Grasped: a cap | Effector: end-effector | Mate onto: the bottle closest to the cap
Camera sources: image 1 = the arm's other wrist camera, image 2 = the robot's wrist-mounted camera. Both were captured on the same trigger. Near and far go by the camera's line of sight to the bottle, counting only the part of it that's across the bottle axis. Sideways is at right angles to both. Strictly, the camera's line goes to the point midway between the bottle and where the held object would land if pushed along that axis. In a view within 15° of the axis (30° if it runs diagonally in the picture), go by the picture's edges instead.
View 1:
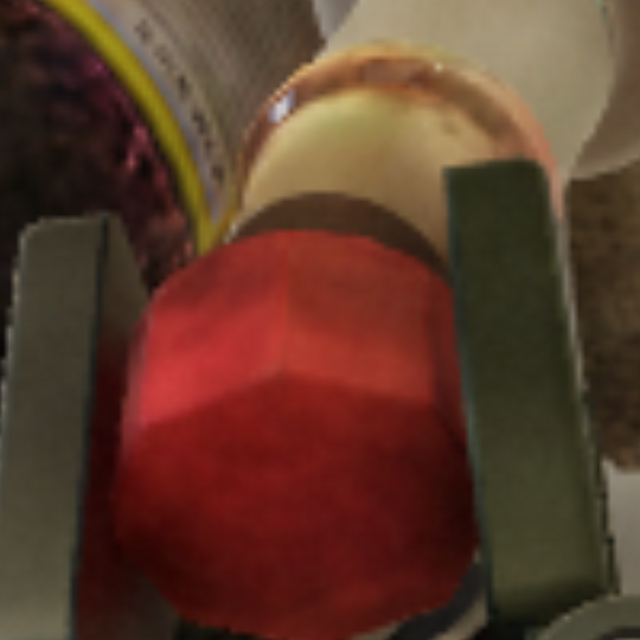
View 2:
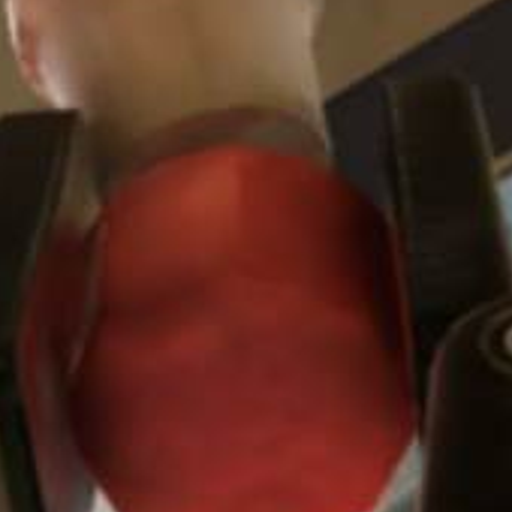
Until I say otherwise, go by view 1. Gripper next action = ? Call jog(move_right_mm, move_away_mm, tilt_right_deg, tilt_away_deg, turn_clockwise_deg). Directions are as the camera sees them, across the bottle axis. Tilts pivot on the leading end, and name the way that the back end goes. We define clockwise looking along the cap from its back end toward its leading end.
jog(-0.6, -0.1, -18, -7, 0)
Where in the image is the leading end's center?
[306, 371]
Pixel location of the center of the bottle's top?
[333, 306]
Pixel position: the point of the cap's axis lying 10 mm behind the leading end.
[303, 472]
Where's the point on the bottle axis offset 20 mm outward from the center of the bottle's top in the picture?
[257, 438]
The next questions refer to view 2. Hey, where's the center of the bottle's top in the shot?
[218, 187]
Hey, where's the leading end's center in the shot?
[239, 284]
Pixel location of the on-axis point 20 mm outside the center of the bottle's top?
[279, 404]
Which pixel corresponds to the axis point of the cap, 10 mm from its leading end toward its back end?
[239, 377]
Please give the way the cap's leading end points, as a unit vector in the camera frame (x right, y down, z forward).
[0.04, -0.50, 0.86]
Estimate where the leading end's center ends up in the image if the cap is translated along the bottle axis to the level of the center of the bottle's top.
[212, 185]
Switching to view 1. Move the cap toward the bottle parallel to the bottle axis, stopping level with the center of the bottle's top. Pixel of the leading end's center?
[340, 311]
